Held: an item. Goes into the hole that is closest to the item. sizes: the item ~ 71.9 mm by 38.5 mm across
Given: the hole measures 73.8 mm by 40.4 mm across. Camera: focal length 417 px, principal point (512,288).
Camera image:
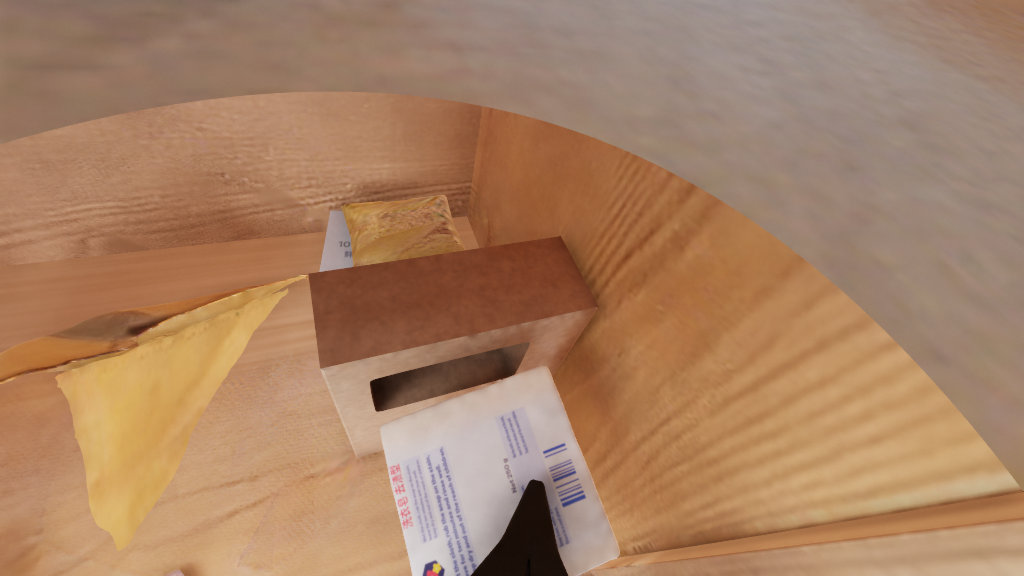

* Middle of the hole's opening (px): (452,377)
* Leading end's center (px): (468,398)
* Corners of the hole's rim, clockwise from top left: (368,379), (531,340), (514,375), (375,413)
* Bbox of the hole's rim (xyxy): [368, 340, 531, 413]
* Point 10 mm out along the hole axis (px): (458,397)
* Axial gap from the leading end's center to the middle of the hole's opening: 1.57 cm
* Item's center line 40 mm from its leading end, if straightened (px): (497,493)
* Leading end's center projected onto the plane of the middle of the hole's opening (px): (458,366)

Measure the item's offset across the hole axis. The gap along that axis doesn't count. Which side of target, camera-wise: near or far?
Near.

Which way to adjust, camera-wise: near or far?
Far.

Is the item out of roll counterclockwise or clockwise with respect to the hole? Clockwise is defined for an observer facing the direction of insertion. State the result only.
Counterclockwise

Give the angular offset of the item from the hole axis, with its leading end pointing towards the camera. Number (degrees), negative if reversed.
+8

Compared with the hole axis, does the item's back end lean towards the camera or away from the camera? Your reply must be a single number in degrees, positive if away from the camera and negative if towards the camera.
+8

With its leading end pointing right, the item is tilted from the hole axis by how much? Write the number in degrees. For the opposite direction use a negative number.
-1

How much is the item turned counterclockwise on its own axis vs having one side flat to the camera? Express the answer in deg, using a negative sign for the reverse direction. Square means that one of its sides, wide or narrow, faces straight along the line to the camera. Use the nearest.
+4
